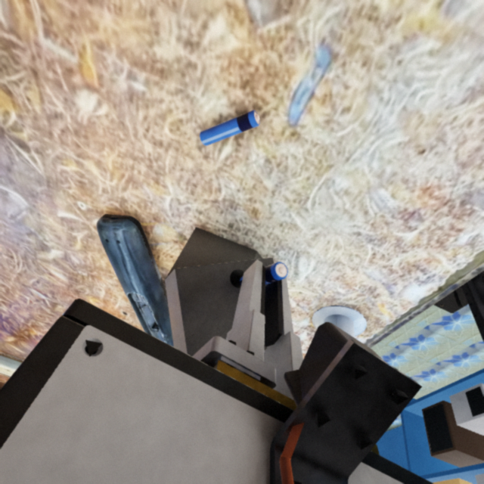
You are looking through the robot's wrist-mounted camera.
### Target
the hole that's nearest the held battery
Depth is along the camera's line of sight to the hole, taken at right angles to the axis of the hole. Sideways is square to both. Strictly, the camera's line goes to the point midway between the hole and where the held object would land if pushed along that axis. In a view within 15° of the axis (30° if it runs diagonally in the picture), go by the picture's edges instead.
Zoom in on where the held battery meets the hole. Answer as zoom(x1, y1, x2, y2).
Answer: zoom(210, 220, 310, 320)
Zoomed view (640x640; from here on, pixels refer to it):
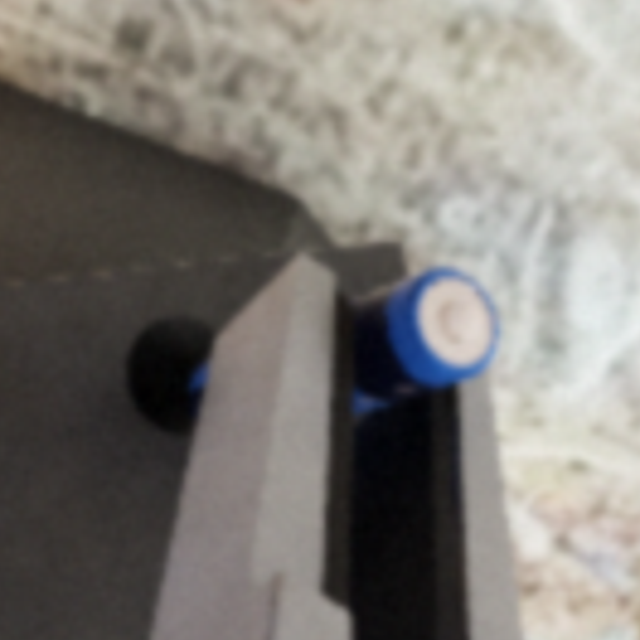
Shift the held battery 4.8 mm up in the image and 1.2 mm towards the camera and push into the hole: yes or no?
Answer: No. Swing the held battery's tail end 2.5° up in the image and 4.4° towards the camera, pivoting on its leading end. Then make that move, and slide it straight in.
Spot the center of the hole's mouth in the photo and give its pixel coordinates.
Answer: [182, 375]
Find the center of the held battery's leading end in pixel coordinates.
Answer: [226, 404]
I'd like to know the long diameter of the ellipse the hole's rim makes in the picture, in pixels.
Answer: 121
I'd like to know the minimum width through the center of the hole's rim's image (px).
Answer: 108
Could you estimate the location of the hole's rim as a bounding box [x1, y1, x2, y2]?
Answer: [126, 316, 237, 436]
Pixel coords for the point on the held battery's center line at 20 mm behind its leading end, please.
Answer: [326, 368]
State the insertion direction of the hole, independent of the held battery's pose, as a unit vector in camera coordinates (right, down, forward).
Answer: [-0.40, 0.31, 0.87]
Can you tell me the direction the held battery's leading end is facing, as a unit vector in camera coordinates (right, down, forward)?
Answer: [-0.48, 0.29, 0.83]
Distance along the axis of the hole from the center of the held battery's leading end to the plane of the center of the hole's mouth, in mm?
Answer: 4.1 mm
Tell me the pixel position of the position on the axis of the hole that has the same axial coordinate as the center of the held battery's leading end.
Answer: [197, 368]
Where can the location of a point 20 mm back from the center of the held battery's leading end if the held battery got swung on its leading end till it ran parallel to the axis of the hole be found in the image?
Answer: [310, 365]
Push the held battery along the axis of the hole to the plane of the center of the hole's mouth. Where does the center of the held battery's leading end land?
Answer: [211, 411]
